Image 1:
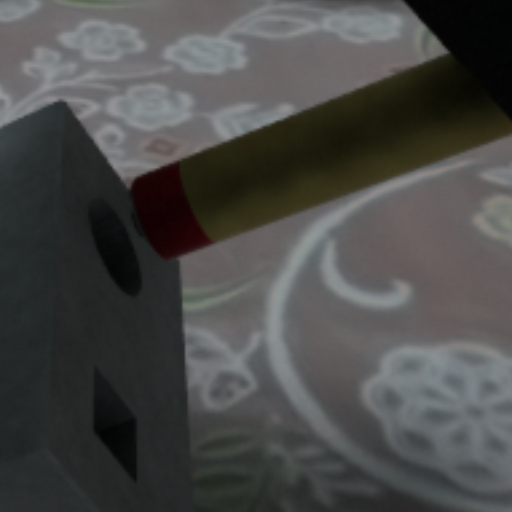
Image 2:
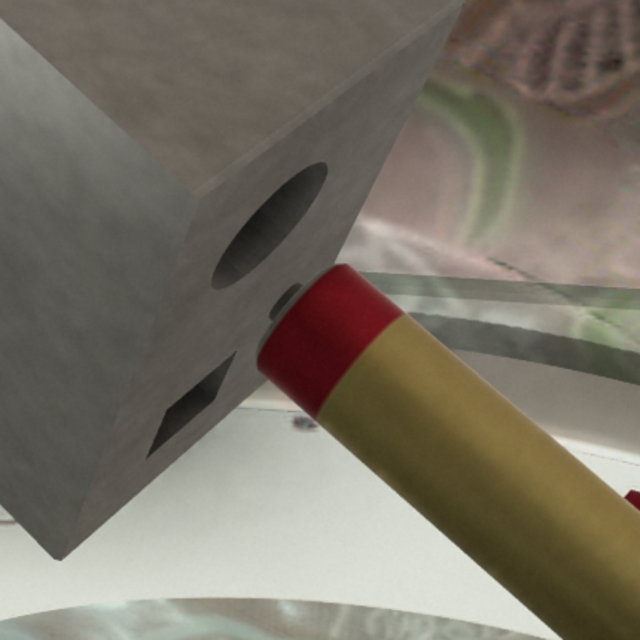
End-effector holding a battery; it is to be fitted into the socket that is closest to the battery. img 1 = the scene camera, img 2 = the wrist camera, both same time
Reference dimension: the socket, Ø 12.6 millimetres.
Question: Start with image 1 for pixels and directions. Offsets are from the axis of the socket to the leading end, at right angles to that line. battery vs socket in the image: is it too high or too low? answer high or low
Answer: high
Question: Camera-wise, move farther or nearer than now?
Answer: Farther
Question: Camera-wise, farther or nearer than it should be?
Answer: Nearer
